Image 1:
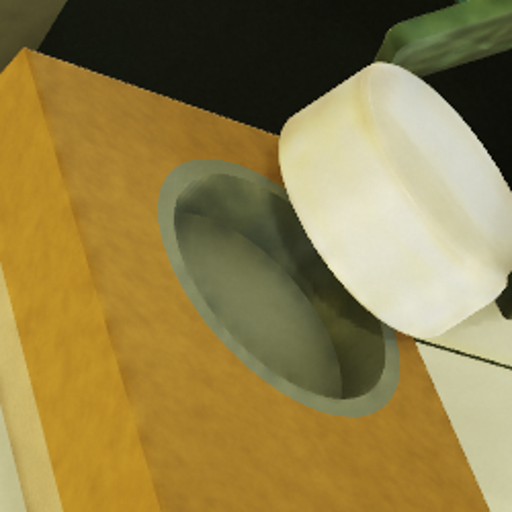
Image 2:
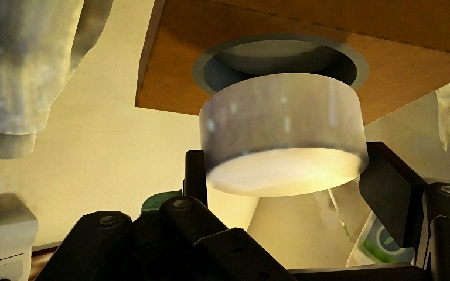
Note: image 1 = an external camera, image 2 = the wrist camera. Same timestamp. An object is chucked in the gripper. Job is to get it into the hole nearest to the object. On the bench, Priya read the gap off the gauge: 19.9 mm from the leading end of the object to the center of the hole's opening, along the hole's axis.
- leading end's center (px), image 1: [362, 226]
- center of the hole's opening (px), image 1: [282, 281]
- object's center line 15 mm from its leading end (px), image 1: [411, 193]
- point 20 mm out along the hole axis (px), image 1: [337, 231]
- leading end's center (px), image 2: [277, 111]
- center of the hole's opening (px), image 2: [278, 78]
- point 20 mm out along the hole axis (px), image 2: [277, 121]
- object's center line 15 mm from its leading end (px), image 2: [281, 147]
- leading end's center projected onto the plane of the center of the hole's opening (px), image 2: [277, 65]
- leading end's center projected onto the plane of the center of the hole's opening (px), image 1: [307, 274]

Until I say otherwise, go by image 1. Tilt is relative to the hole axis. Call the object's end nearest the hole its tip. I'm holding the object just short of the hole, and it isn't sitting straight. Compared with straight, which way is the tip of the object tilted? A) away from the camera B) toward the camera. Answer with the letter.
B

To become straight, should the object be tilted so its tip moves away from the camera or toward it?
It should be tilted so its tip moves away from the camera.

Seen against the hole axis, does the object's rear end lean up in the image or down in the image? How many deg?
down, 7 degrees

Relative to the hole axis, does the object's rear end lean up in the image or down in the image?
down

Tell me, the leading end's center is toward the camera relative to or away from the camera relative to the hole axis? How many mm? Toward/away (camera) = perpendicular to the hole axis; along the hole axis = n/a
away, 11.6 mm

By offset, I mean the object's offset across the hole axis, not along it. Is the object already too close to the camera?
No

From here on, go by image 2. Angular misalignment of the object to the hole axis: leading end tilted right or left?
left

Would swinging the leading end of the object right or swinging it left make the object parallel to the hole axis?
right
